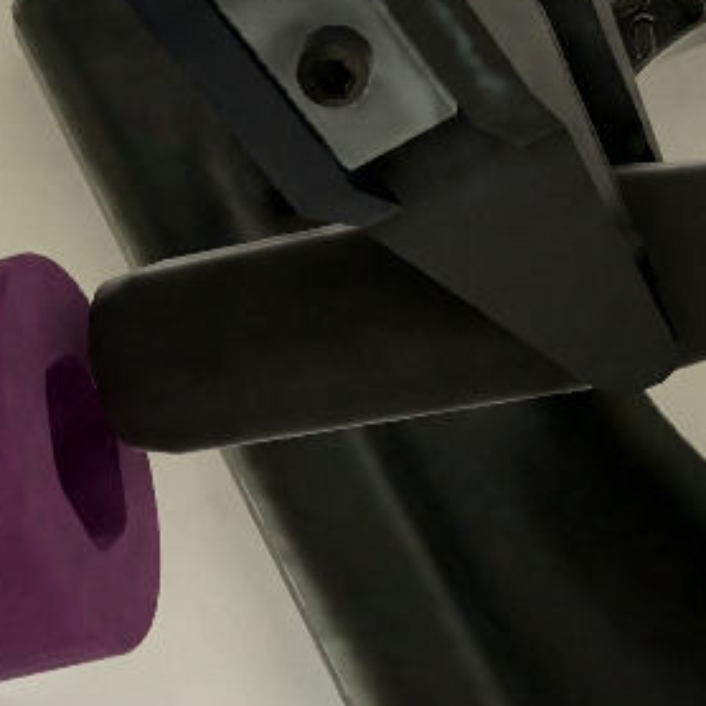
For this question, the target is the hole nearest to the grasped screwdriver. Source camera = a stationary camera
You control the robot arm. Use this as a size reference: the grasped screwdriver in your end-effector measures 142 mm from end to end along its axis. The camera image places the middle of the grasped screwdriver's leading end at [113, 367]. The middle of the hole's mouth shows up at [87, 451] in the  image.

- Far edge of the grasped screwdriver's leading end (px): [146, 361]
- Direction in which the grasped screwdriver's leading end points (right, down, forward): [-0.93, 0.14, 0.33]
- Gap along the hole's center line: 0.0029 m
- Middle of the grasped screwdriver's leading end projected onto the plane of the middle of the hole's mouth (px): [85, 375]
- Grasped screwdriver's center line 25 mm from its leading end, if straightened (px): [366, 302]

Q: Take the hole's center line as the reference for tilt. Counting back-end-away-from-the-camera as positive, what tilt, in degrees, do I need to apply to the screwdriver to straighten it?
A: 7 degrees

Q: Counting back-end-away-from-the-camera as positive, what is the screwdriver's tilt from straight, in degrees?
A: -7 degrees

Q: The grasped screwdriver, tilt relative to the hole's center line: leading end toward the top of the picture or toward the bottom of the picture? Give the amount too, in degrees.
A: Up, 4°

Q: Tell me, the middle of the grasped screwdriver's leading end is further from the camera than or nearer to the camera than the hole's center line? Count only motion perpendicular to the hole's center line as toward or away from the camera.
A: Further

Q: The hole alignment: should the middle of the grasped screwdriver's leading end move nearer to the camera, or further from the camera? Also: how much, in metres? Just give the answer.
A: Nearer, 0.0051 m
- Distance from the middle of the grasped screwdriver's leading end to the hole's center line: 0.0086 m
